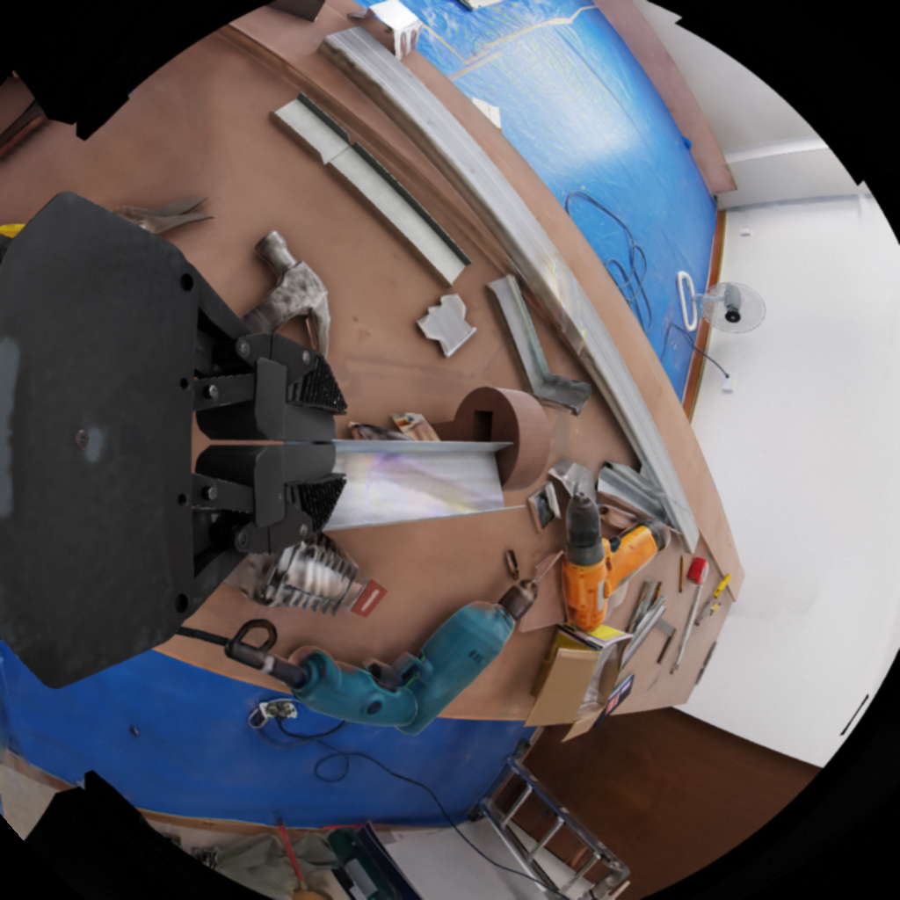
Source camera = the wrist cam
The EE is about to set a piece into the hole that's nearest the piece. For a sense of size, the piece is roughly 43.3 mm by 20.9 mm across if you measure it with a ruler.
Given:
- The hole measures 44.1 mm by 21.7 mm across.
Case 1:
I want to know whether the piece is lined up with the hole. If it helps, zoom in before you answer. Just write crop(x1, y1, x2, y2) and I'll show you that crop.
crop(240, 330, 570, 660)
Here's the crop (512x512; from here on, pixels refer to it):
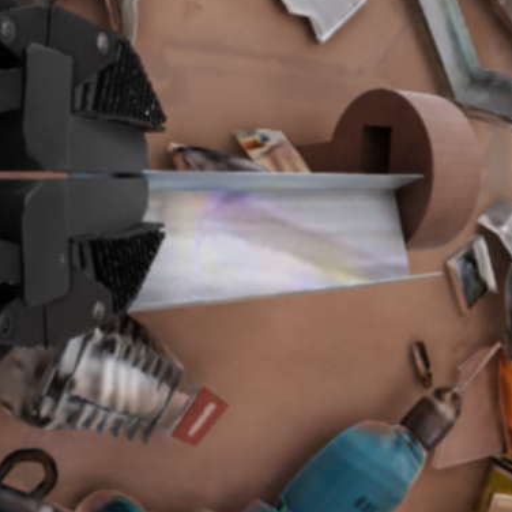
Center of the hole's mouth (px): (373, 171)
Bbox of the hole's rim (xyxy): [356, 124, 391, 220]
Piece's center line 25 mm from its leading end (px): (373, 232)
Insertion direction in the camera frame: [0.82, 0.00, 0.58]
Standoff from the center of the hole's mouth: 1.8 mm
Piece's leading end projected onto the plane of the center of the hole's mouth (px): (419, 229)
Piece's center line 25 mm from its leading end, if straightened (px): (373, 232)
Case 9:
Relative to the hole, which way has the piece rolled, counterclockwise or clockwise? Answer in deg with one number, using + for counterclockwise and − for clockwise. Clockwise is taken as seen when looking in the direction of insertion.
22.7
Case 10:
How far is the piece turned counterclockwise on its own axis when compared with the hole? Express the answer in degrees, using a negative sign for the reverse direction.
22.7
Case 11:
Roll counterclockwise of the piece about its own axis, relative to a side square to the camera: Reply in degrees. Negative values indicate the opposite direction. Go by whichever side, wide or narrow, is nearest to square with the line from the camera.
11.0
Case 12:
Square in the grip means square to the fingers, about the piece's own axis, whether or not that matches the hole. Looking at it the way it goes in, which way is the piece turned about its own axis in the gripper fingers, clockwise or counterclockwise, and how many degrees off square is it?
17.3° counterclockwise
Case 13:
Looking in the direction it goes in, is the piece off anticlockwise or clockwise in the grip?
anticlockwise
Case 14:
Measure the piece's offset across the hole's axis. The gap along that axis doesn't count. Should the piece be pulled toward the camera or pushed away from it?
pushed
